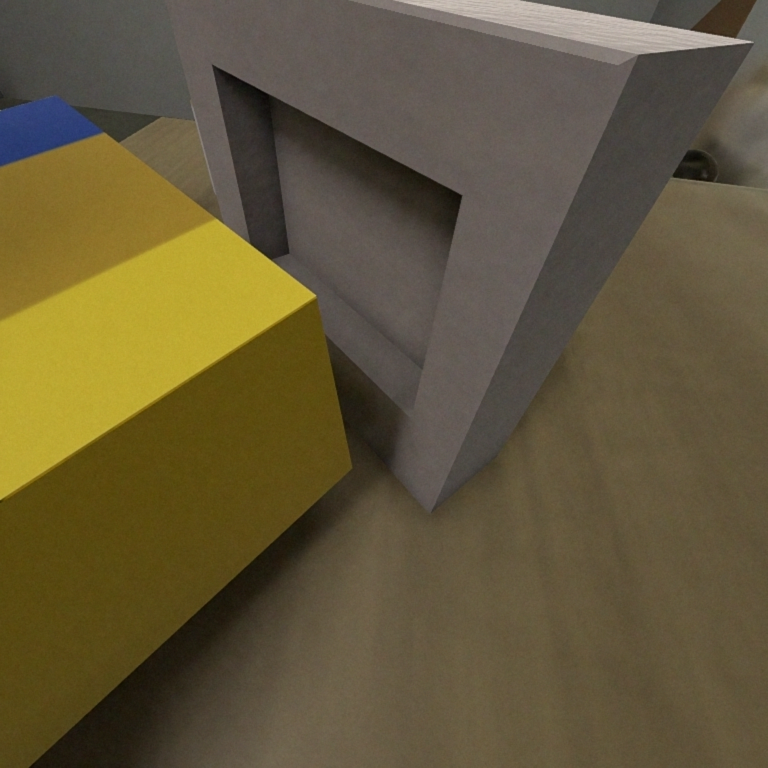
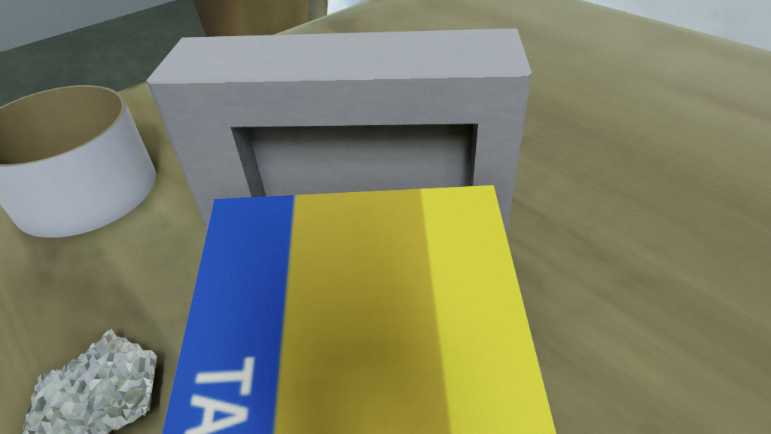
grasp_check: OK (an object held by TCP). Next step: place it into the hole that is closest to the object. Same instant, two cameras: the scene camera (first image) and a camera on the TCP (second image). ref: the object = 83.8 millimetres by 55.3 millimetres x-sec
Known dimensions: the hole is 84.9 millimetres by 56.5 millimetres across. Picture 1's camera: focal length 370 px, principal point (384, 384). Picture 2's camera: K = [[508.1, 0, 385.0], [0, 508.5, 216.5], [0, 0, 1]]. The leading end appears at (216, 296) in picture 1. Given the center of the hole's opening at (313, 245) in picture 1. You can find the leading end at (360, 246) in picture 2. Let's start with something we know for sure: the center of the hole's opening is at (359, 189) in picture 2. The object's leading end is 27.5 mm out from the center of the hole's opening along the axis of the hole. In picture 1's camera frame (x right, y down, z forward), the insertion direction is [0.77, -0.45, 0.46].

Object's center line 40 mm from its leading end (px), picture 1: (21, 407)
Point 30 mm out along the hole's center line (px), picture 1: (196, 284)
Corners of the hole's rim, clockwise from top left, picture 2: (230, 127), (478, 123), (468, 242), (264, 241)
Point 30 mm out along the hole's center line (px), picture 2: (350, 246)
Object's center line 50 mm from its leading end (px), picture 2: (362, 391)
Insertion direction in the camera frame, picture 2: [0.06, -0.68, 0.73]
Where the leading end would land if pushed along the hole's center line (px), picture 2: (366, 194)
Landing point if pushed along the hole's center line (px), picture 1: (320, 259)
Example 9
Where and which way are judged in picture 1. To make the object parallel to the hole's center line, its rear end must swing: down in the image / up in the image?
Up
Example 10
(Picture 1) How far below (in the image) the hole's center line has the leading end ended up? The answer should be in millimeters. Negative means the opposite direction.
3.7
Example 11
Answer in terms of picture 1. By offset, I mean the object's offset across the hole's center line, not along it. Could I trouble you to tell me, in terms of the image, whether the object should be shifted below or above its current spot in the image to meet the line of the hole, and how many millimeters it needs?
Above, 3.7 mm
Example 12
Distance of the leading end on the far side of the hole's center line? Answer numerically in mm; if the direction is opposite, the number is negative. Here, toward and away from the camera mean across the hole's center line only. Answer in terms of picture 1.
-0.6
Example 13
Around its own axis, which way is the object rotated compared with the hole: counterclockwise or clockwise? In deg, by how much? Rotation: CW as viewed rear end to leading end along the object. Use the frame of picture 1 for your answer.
Clockwise, 2°
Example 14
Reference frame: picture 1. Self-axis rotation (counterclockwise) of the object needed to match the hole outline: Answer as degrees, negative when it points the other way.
2
